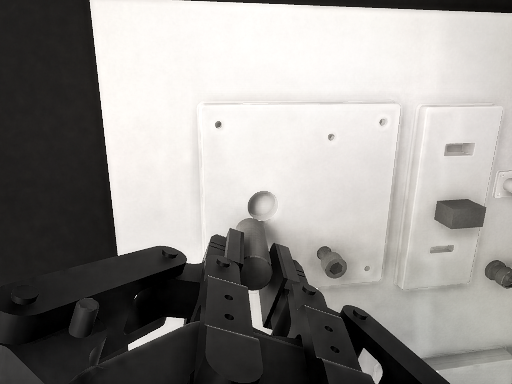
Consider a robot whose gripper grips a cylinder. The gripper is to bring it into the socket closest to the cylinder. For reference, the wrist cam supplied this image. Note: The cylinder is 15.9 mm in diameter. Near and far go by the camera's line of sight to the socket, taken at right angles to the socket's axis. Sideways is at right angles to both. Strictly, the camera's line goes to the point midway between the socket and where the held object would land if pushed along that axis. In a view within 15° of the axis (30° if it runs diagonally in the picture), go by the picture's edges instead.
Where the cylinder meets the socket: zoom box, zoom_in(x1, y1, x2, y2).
zoom_in(180, 160, 340, 320)
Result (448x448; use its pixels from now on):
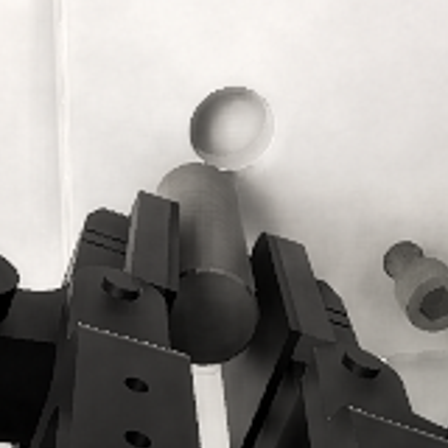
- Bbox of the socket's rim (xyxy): [189, 87, 274, 169]
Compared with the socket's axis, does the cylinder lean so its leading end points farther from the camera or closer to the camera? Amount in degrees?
Farther, 6.2 deg
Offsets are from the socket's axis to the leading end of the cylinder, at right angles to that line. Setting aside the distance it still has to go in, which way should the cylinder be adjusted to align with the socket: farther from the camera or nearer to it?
Nearer
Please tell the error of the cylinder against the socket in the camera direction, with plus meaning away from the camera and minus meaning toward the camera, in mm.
+5.8 mm
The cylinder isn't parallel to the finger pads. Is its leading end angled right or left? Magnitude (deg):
Left, 0.5 deg
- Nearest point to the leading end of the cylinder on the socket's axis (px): (242, 145)
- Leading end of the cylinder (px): (196, 201)
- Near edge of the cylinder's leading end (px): (177, 165)
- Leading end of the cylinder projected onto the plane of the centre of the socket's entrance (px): (187, 182)
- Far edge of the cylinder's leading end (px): (213, 236)
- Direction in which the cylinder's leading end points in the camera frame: [-0.04, -0.25, 0.97]
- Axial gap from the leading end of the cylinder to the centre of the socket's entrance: 9.6 mm
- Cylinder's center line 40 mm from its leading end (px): (203, 291)
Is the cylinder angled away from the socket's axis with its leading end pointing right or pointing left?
Right
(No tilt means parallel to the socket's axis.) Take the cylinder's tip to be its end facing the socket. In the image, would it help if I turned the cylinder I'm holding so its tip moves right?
No
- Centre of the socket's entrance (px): (232, 128)
